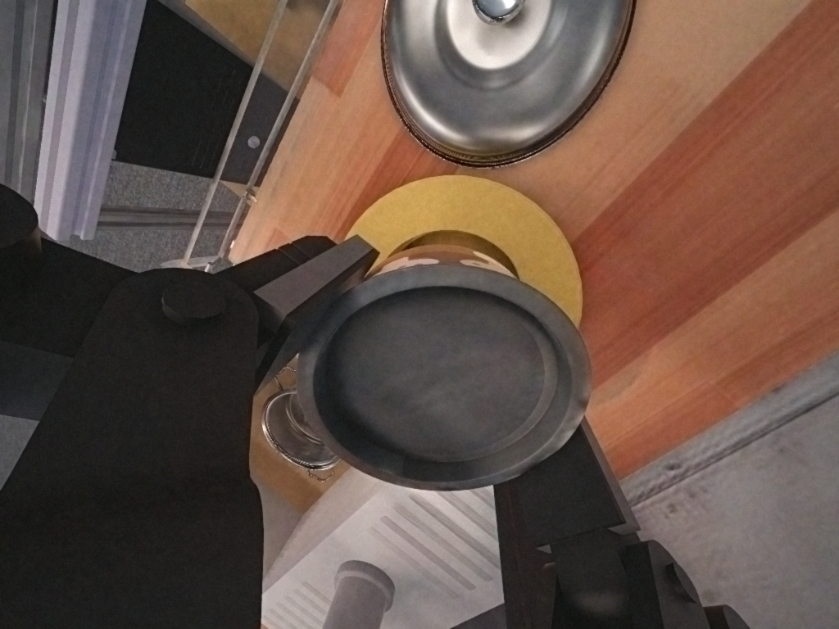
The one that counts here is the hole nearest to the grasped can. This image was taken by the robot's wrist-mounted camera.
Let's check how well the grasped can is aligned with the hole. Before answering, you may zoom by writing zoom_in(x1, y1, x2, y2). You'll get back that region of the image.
zoom_in(310, 120, 620, 430)
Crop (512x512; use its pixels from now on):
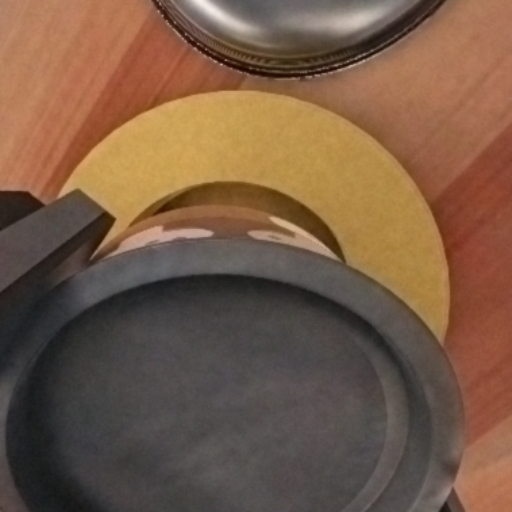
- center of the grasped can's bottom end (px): (211, 357)
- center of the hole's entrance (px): (223, 317)
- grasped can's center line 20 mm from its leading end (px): (213, 422)
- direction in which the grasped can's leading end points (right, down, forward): [0.05, -0.45, 0.89]
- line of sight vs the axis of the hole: 18.2°
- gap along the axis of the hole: 25 mm
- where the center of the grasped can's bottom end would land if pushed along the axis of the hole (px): (225, 321)
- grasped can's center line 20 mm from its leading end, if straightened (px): (193, 403)
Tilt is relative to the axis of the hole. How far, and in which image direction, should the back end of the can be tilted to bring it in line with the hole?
11.7° to the left
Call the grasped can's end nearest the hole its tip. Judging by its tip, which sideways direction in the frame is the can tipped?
Left
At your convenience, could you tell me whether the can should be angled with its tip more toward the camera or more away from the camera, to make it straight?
Away
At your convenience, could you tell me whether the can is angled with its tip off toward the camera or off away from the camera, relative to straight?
Toward
